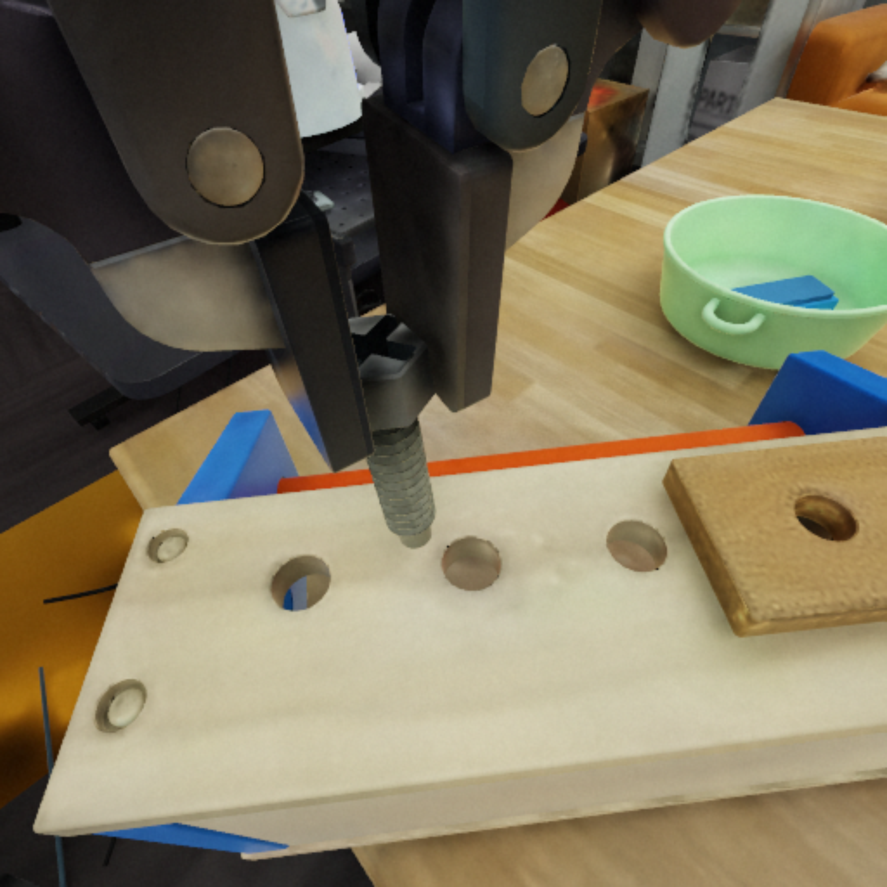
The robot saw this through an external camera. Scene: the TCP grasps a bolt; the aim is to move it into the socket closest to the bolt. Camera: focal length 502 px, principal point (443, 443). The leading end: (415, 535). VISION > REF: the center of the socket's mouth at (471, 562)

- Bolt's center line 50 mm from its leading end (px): (369, 351)
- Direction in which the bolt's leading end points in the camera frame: [0.10, 0.70, 0.71]
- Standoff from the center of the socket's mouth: 11 mm
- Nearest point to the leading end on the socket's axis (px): (470, 539)
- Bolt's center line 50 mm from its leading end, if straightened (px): (384, 362)
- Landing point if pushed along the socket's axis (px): (419, 559)

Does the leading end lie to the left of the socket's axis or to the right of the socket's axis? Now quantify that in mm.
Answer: Left, 12 mm

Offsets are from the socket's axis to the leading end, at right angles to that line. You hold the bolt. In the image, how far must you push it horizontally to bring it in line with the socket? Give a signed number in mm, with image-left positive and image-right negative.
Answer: -12 mm

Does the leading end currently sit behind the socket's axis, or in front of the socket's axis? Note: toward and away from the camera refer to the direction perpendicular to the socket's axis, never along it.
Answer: Behind

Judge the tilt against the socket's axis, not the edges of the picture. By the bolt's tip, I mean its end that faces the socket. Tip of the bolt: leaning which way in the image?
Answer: Right

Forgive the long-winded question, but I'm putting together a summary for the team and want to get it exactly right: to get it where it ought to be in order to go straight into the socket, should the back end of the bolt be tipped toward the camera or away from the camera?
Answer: Toward
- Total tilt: 5 degrees
